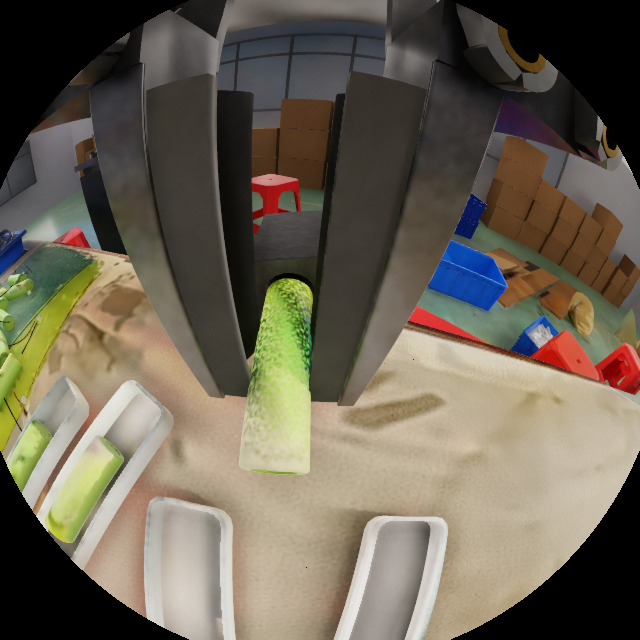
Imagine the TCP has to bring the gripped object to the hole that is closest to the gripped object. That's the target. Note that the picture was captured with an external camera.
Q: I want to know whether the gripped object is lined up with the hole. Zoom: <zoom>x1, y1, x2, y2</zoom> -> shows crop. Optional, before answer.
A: <zoom>180, 220, 450, 490</zoom>
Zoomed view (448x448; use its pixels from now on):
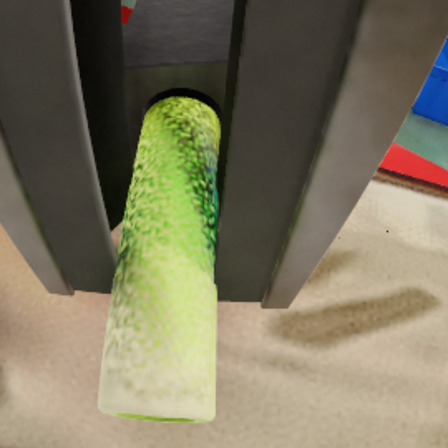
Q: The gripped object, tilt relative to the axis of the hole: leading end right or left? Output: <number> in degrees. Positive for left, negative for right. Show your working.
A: Leading end at [181, 124]
50 mm back along its center line: [156, 403]
If it were straight, that would be at [161, 401]
The difference has a component of 5.3 px left
At about 8.14 px/mm, that's 5.3 / 8.14 = 0.7 mm
Its back end leans asin(0.7 / 50) = 1° that way, so its leading end points right
Answer: -1
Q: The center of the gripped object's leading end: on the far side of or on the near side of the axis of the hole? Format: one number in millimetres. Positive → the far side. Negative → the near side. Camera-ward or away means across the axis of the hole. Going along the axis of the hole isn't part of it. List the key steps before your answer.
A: Leading end at [181, 124], hole at [182, 121]
Gap along the axis ≈ 4.0 mm
Pushed straight in, it lands at [183, 111]
Its miss has a component of 10.3 px to the near side
Scale that way ≈ 3.8 px/mm
Offset = 10.3 / 3.8 = 2.7 mm
Answer: -2.7
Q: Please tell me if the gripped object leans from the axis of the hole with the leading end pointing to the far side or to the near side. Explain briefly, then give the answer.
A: If it were straight, the gripped object would be seen about 41° from end-on
It's seen about 43° from end-on
Its back end leans 43 - 41 = 2° to the far side, so its leading end points to the near side
Answer: near side
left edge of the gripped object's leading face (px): [144, 120]
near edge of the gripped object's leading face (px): [185, 94]
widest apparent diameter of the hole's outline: 83 px
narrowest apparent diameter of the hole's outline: 63 px
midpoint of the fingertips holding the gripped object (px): [170, 239]
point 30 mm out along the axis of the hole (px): [171, 247]
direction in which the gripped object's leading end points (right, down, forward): [-0.01, -0.75, 0.66]
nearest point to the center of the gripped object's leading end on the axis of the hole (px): [181, 134]
